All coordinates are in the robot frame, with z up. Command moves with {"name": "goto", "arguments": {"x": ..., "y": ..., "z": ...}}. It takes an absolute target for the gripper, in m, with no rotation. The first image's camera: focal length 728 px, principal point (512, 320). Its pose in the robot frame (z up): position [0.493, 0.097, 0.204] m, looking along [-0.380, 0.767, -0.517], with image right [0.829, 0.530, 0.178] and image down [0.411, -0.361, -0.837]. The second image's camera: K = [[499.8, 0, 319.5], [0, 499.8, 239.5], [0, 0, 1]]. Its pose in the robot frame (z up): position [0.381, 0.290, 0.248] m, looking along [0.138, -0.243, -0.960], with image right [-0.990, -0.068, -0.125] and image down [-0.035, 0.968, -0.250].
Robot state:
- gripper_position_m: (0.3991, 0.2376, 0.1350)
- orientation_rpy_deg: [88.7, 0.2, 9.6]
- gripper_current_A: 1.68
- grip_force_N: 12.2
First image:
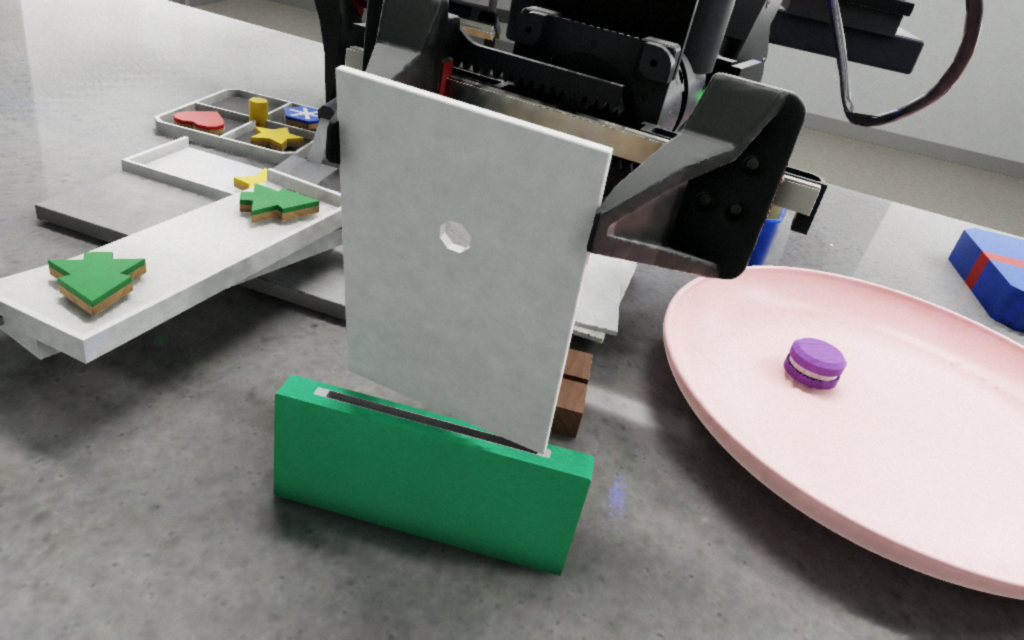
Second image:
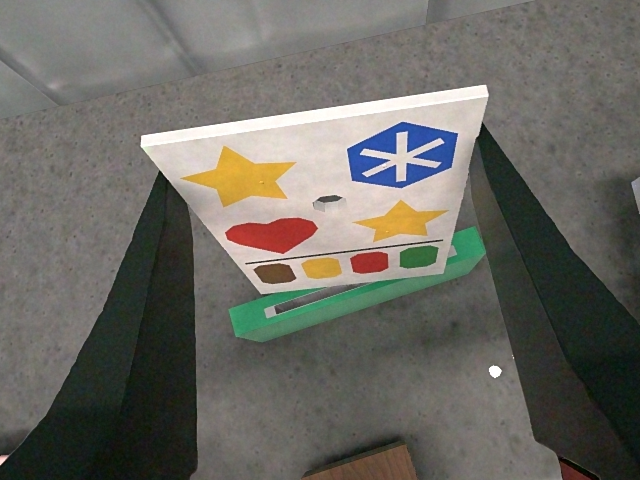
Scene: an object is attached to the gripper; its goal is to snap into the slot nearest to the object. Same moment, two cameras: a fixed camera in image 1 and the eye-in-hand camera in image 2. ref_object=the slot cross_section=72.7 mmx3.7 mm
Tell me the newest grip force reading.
12.2 N
